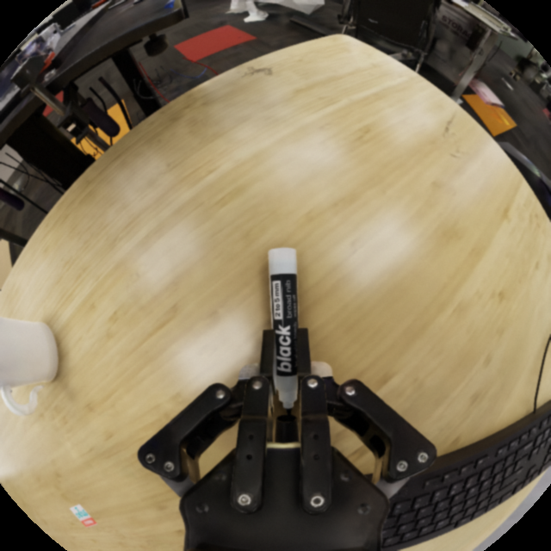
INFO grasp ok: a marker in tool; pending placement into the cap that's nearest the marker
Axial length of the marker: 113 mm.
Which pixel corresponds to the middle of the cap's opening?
(286, 418)
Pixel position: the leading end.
(288, 415)
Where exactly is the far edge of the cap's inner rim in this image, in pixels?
(286, 414)
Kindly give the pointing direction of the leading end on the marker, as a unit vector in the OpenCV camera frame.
[0.04, 0.99, -0.11]
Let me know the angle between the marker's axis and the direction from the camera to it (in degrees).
62.3°
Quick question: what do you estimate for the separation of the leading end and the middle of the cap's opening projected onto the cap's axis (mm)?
1.5 mm
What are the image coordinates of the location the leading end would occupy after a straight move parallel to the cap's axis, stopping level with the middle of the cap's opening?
(288, 417)
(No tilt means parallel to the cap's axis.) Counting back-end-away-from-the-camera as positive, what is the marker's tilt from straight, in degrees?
-4.9 degrees
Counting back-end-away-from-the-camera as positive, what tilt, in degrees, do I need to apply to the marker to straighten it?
4.9 degrees
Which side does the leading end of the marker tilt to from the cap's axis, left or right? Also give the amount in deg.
Right, 0.5°
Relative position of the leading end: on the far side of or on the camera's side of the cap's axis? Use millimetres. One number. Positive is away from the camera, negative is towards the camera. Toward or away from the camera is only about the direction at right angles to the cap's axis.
+1.6
